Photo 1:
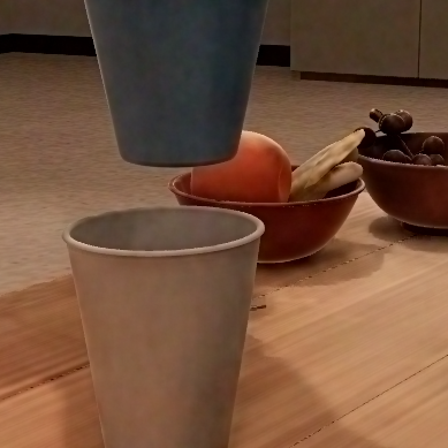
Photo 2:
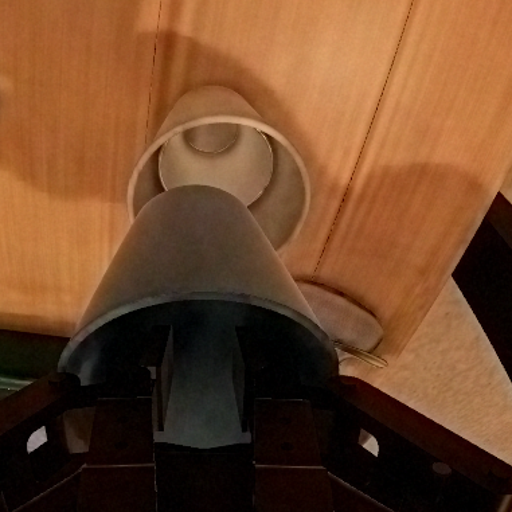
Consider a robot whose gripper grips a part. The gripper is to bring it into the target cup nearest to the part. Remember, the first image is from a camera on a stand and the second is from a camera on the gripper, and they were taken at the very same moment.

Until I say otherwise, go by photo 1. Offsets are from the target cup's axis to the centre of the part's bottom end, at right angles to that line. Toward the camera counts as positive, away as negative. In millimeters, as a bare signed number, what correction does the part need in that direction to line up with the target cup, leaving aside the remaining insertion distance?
-12
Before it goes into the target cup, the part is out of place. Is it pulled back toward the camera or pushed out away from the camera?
Pulled back
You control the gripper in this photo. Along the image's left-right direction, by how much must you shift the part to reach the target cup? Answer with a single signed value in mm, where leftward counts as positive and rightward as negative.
+7 mm
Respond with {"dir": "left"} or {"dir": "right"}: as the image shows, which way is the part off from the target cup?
{"dir": "right"}
